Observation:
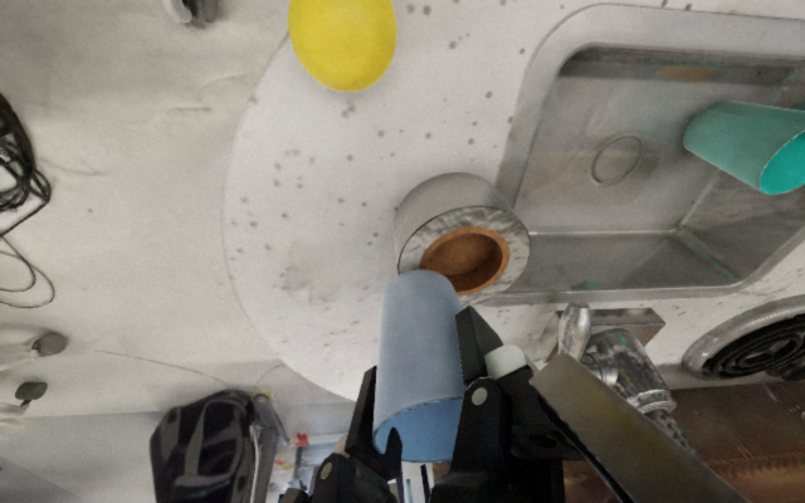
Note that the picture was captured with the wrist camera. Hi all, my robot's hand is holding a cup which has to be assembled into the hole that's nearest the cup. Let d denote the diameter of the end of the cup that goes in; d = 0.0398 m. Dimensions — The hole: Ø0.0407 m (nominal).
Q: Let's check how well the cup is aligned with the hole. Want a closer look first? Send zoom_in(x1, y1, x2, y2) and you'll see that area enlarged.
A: zoom_in(300, 130, 630, 460)
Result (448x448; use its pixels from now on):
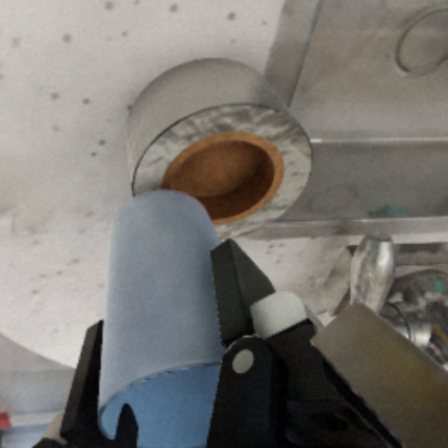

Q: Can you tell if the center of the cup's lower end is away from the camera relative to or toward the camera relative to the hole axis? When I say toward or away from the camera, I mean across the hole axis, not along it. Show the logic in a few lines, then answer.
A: Leading end at (159,226), hole at (222,183)
Gap along the axis ≈ 10.4 mm
Pushed straight in, it lands at (155,207)
Its miss has a component of 5.6 px away from the camera
Scale that way ≈ 1.81 px/mm
Offset = 5.6 / 1.81 = 3.1 mm
=> away

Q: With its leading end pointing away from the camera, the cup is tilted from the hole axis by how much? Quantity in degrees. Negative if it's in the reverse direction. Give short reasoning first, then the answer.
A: Leading end at (159,226)
50 mm back along its center line: (182,351)
If it were straight, that would be at (182,354)
The difference has a component of 2.9 px toward the camera
At about 1.73 px/mm, that's 2.9 / 1.73 = 1.7 mm
Its rear end leans asin(1.7 / 50) = 2° that way, so its leading end points away from the camera
=> 2

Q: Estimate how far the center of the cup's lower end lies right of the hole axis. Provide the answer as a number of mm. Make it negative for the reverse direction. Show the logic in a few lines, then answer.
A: Leading end at (159,226), hole at (222,183)
Gap along the axis ≈ 10.4 mm
Pushed straight in, it lands at (155,207)
Its miss has a component of 71.2 px left
Scale that way ≈ 2.55 px/mm
Offset = 71.2 / 2.55 = 27.9 mm
=> -27.9
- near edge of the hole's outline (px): (214,142)
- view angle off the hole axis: 44°
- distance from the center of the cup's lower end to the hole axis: 28.2 mm
